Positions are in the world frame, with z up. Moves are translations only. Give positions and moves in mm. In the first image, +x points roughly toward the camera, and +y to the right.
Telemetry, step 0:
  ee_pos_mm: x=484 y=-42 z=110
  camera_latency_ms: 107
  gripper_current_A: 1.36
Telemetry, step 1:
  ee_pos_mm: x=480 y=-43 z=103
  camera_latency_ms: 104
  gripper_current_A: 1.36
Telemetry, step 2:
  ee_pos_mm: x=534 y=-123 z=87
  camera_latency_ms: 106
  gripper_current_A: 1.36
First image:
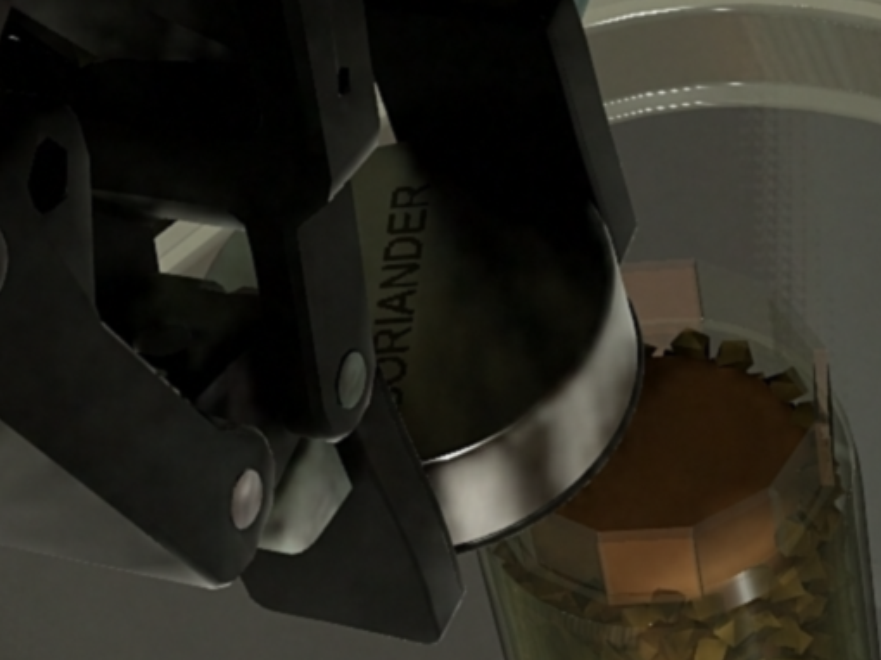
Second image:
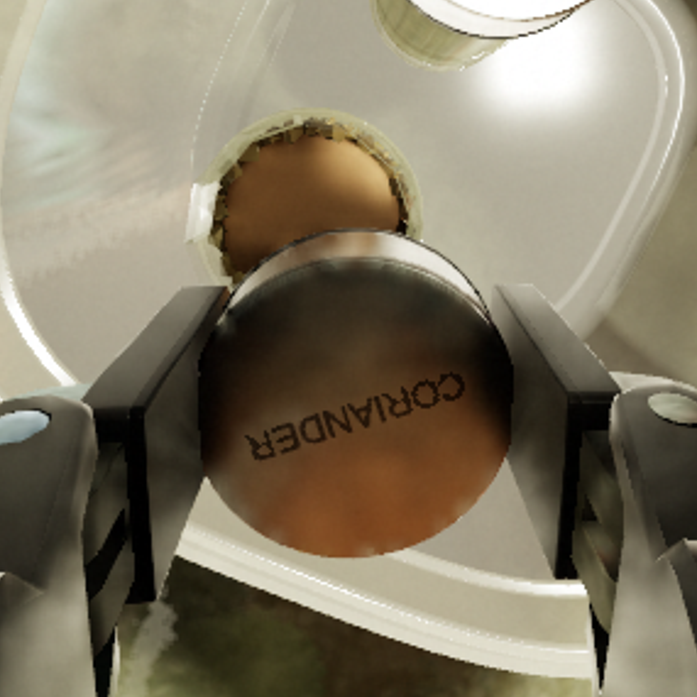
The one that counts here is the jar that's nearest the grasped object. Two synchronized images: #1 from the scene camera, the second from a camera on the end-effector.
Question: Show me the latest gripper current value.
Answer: 1.36 A

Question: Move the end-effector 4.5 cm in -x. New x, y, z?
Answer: x=489 y=-123 z=87
